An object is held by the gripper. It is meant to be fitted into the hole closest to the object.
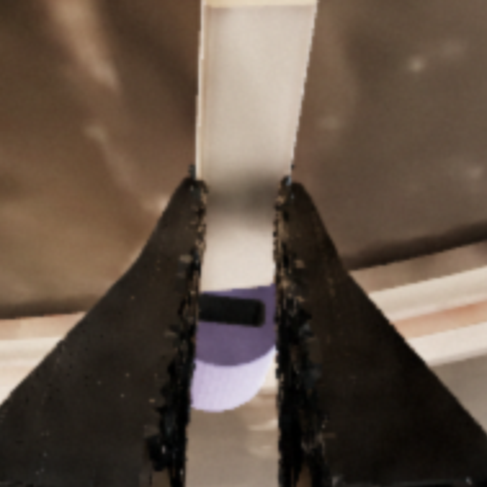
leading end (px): (233, 278)
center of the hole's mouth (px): (223, 309)
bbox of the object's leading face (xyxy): [193, 265, 273, 292]
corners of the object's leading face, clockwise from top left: (193, 272), (268, 265), (273, 284), (196, 292)
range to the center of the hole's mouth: 19.3 cm
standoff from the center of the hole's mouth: 20 mm
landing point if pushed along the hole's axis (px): (222, 319)
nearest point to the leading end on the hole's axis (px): (233, 268)

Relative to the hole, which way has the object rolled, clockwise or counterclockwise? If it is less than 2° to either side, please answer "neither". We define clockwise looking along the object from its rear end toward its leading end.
counterclockwise

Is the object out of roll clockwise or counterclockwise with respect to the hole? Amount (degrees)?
11° counterclockwise

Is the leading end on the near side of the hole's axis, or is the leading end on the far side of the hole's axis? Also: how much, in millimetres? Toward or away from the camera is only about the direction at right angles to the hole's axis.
3 mm to the near side

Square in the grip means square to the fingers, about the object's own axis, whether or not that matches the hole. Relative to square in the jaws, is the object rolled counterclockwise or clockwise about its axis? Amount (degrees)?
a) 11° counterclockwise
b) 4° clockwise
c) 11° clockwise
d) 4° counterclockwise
a
